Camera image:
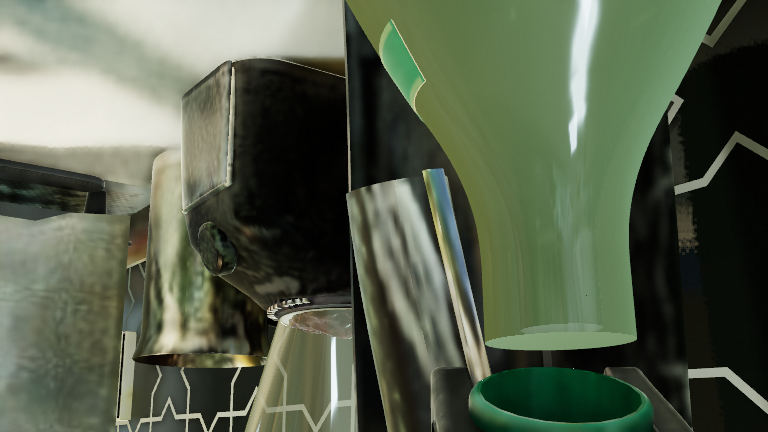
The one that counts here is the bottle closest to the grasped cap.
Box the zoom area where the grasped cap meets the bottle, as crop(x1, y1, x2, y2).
crop(350, 122, 660, 432)
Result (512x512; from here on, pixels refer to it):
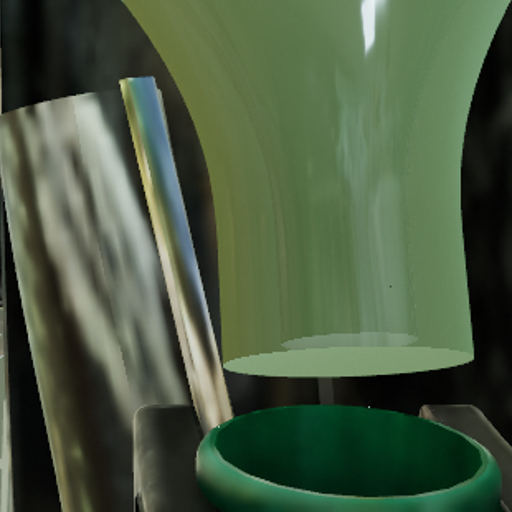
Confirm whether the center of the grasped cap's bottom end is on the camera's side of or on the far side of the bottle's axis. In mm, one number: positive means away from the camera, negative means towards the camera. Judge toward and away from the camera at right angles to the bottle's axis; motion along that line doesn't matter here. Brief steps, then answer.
Leading end at x=346, y=447, bottle at x=346, y=363
Gap along the axis ≈ 8.2 mm
Pushed straight on, it lands at x=340, y=368
Its miss has a component of 5.6 px away from the camera
Scale that way ≈ 1.13 px/mm
Offset = 5.6 / 1.13 = 5.0 mm
Final answer: 5.0
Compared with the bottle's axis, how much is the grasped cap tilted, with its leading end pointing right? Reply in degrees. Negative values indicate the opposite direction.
5
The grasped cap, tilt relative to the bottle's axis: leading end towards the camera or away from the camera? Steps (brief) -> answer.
If it were straight, the grasped cap would be seen about 87° from end-on
It's seen about 109° from end-on
Its rear end leans 109 - 87 = 22° away from the camera, so its leading end points towards the camera
Final answer: towards
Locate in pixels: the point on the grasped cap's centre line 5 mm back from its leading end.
x=344, y=493
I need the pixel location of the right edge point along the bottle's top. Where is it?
x=475, y=358
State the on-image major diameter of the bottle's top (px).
251
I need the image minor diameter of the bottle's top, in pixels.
30
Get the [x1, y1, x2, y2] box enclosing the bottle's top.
[222, 346, 473, 377]
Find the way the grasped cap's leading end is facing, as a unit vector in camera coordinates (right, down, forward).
[0.00, -0.99, -0.13]
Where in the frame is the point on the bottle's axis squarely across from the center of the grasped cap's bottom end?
x=351, y=444
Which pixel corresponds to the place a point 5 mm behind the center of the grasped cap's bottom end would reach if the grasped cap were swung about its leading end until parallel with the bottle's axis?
x=349, y=496
